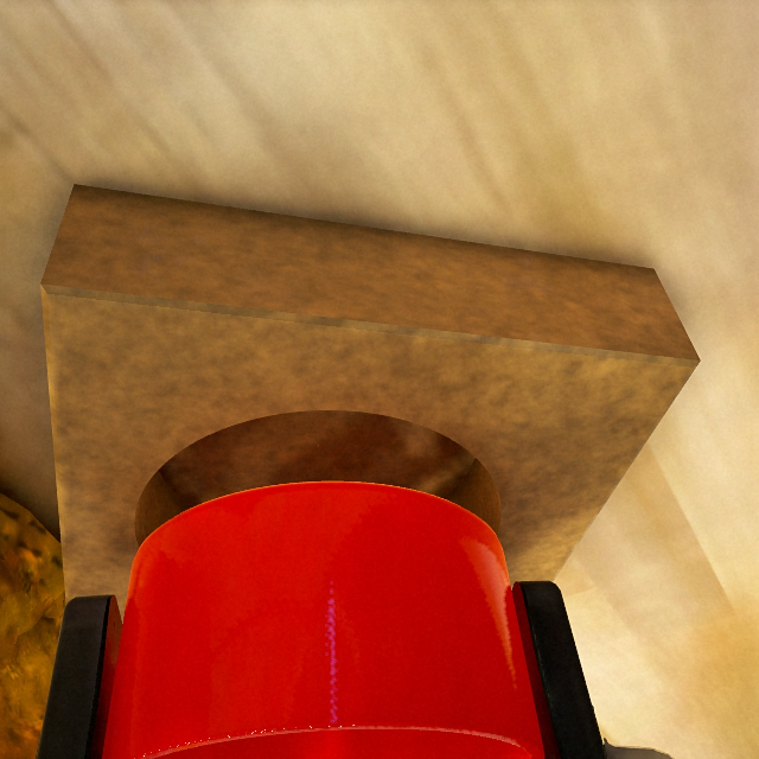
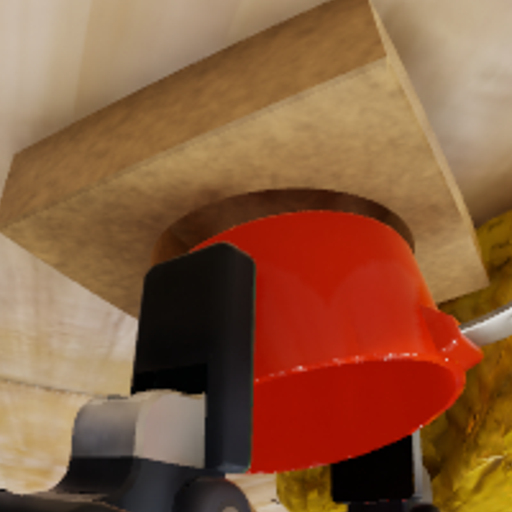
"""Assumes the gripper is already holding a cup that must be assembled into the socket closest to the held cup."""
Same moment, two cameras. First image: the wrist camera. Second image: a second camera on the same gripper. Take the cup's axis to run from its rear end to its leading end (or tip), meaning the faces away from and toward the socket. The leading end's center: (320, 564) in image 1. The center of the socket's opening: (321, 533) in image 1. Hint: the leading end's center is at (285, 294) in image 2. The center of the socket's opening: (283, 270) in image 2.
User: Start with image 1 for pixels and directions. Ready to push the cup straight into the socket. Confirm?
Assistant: No. Tilt the cup's rear end 8.8 degrees to the near side, pivoting on its leading end. Then push it straight in.
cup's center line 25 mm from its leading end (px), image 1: (324, 722)
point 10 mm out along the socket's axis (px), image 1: (323, 584)
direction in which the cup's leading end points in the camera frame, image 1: [-0.07, -0.81, 0.59]
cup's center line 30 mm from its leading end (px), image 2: (313, 414)
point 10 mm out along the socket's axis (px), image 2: (286, 308)
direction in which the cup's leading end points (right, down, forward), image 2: [-0.16, -0.67, 0.72]
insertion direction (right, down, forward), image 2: [-0.04, -0.75, 0.66]
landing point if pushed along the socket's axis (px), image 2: (283, 270)
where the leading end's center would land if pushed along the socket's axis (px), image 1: (319, 533)
